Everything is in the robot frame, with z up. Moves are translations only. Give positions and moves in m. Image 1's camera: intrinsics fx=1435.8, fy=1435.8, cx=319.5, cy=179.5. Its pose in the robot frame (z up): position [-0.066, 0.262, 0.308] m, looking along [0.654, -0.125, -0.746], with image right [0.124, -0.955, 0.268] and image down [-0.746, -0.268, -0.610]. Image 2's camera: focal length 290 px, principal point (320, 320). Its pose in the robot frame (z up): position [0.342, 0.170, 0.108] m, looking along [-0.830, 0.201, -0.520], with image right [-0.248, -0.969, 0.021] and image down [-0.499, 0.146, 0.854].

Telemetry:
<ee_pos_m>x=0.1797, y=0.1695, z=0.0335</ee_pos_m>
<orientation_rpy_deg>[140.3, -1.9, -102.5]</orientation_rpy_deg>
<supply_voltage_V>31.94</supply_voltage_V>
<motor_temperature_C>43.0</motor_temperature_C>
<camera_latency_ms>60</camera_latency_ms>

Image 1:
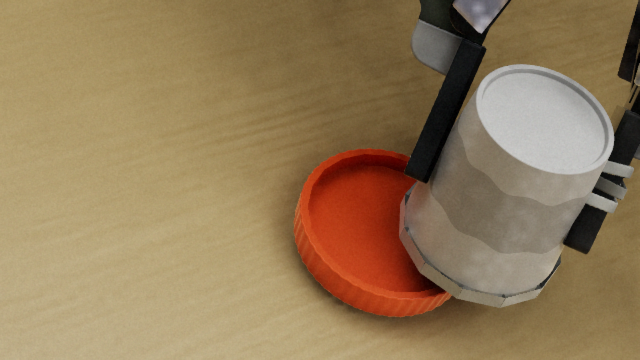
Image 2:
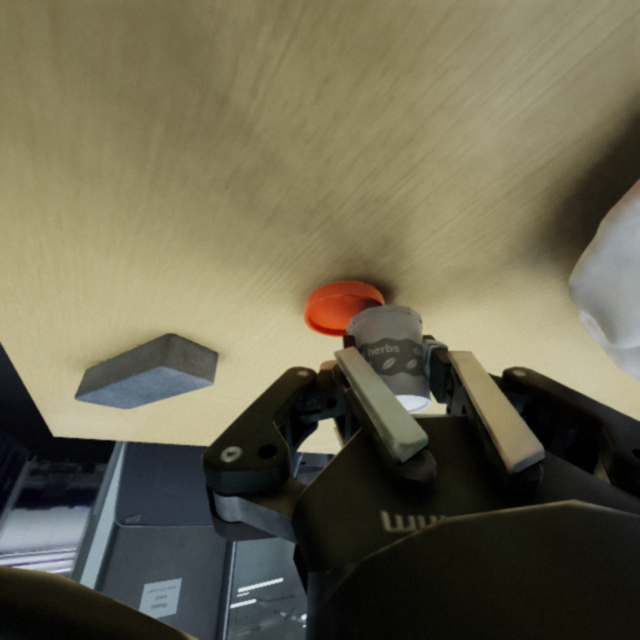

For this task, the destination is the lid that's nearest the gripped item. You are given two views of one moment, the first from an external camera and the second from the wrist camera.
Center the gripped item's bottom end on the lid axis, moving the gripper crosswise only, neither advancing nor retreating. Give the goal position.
x=0.1836, y=0.1923, z=0.0335
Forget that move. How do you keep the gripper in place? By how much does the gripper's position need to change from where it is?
x=0.0000, y=0.0000, z=0.0000
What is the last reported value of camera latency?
60 ms
